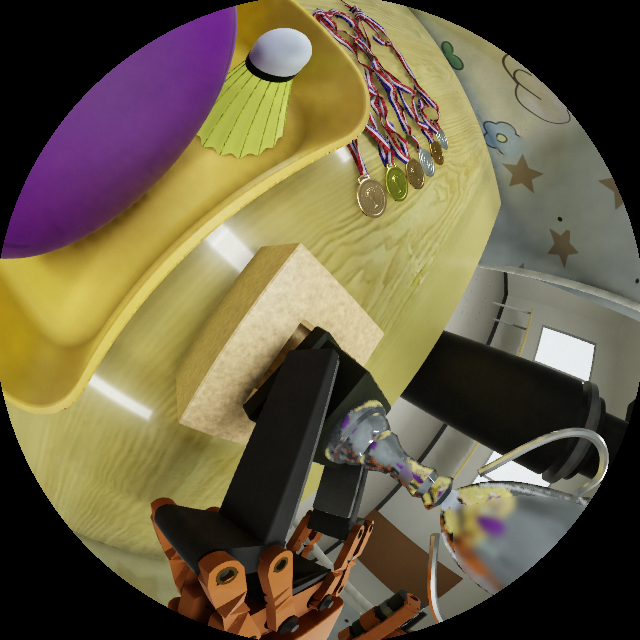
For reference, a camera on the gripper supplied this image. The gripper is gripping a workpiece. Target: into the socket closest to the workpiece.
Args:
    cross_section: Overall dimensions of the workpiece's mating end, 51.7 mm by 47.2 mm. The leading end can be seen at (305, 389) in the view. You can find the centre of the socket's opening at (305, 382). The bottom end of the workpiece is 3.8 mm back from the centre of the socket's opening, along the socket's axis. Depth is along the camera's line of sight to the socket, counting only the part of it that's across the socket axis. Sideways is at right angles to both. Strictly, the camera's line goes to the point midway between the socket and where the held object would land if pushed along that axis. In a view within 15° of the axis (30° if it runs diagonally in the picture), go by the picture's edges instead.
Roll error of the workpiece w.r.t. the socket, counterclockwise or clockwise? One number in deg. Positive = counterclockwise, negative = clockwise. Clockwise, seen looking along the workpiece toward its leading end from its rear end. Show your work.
Across its leading end, its midline runs from (272, 425) to (338, 352)
Matched to the socket, that would run from (278, 427) to (334, 348)
So it's rolled about 10° clockwise
Answer: -10
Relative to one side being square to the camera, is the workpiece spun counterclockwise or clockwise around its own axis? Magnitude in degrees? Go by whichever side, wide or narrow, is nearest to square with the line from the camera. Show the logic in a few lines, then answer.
Across its leading end, its midline runs from (272, 425) to (338, 352)
Square to the camera, that would run from (271, 424) to (338, 353)
So it's rolled about 2° counterclockwise
Answer: counterclockwise, 2 degrees
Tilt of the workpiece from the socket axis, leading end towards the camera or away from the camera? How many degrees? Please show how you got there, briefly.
If it were straight, the workpiece would be seen about 44° from end-on
It's seen about 49° from end-on
Its rear end leans 49 - 44 = 5° away from the camera, so its leading end points towards the camera
Answer: towards, 5 degrees
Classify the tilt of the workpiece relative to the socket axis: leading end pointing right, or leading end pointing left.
left
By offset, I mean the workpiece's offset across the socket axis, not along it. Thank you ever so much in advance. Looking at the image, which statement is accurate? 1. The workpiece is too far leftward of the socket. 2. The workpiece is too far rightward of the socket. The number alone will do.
1
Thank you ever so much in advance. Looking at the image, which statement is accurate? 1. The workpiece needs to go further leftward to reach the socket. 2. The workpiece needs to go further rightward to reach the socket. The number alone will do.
2
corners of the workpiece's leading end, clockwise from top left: (317, 324), (353, 372), (297, 436), (240, 408)
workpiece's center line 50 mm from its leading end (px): (379, 451)
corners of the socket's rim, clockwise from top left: (303, 317), (356, 360), (307, 429), (241, 407)
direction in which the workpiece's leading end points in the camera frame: [-0.60, -0.30, 0.74]
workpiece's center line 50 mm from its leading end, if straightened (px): (373, 451)
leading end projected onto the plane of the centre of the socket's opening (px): (302, 385)
